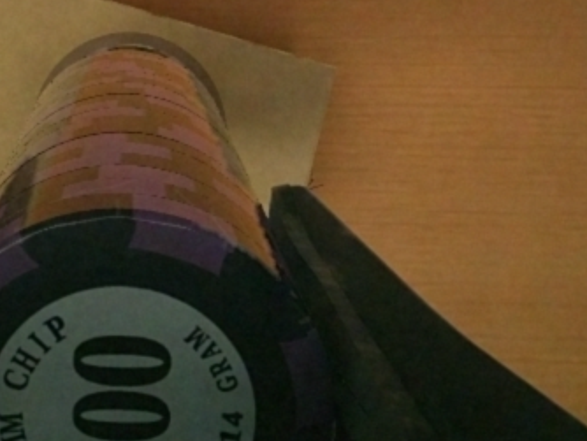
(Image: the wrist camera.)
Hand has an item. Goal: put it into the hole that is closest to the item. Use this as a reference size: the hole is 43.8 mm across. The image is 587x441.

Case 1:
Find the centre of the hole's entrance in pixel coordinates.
(128, 129)

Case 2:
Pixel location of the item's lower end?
(125, 148)

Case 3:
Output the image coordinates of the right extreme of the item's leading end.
(226, 148)

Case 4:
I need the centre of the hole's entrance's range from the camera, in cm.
17.2 cm

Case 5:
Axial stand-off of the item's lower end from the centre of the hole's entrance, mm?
Hard to tell from nearly end-on: about 34 to 52 mm. A look from the side would help.

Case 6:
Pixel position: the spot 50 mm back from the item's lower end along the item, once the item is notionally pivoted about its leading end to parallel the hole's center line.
(117, 205)

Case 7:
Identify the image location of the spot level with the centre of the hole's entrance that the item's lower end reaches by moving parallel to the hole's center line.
(128, 127)

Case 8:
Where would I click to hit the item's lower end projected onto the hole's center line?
(125, 151)

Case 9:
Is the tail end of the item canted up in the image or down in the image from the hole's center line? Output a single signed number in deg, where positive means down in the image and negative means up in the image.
13

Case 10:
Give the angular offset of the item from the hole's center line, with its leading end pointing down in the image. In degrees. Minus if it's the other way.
-13
